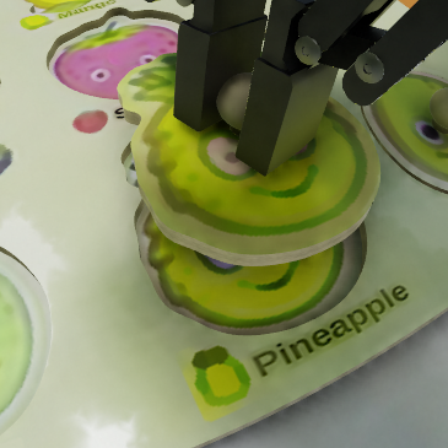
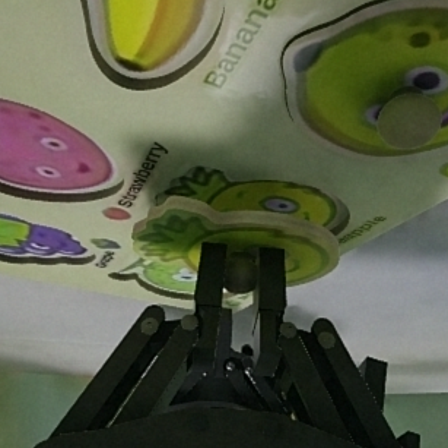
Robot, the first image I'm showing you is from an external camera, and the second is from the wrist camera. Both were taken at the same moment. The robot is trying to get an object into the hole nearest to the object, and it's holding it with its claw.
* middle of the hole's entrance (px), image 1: [238, 200]
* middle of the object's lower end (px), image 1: [239, 137]
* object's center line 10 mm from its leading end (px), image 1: [242, 101]
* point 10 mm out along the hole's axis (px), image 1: [241, 171]
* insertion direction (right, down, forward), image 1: [0.06, 0.60, 0.80]
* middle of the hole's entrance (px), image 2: [252, 216]
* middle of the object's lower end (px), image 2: [236, 243]
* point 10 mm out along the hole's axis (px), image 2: [251, 243]
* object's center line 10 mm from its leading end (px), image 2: [234, 274]
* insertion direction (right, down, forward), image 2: [0.05, -0.89, 0.45]
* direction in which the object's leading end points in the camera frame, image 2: [0.06, -0.89, 0.46]
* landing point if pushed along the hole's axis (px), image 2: [239, 207]
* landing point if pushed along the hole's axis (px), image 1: [236, 175]
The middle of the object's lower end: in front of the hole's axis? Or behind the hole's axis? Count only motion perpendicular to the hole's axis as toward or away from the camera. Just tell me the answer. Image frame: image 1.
behind
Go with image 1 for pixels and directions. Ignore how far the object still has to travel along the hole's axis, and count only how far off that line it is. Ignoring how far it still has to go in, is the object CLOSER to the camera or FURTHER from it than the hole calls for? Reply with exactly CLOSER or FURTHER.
FURTHER
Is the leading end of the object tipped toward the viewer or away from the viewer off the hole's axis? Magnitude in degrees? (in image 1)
toward, 1 deg
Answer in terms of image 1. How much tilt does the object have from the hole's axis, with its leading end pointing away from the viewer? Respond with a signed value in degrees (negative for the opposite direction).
-1
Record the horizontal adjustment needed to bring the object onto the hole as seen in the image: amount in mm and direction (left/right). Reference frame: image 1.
1.0 mm right
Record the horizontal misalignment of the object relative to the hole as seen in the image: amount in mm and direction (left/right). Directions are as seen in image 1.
1.0 mm left
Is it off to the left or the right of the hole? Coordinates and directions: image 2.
left
